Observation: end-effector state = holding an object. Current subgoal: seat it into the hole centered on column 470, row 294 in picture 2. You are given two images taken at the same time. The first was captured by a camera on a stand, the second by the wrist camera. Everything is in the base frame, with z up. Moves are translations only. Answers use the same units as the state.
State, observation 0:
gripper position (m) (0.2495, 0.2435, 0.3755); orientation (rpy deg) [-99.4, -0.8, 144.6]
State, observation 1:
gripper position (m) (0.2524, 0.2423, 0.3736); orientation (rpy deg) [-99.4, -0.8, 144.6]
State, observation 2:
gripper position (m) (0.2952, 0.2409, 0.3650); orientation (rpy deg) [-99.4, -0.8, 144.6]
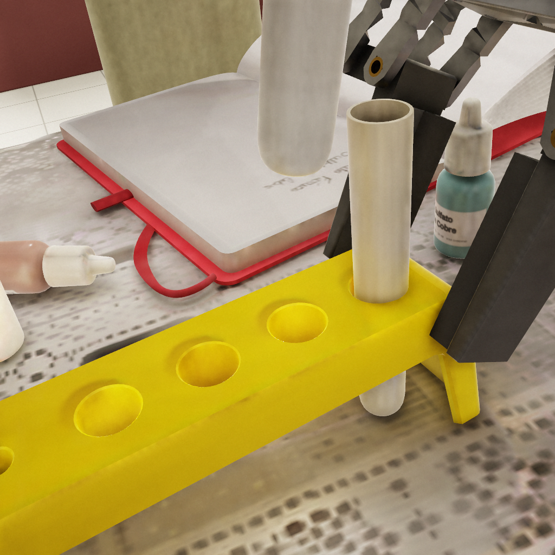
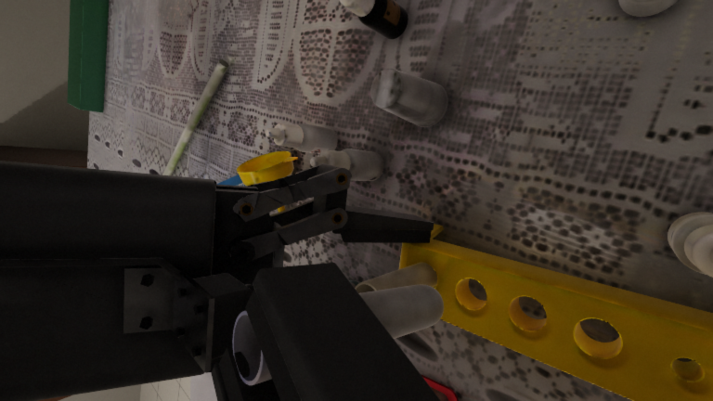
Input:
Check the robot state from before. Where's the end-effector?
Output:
(0.2952, 0.2409, 0.3650)

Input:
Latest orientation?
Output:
[-99.4, -0.8, 144.6]

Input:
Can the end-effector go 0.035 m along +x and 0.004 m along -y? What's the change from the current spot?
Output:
(0.0350, -0.0040, 0.0000)
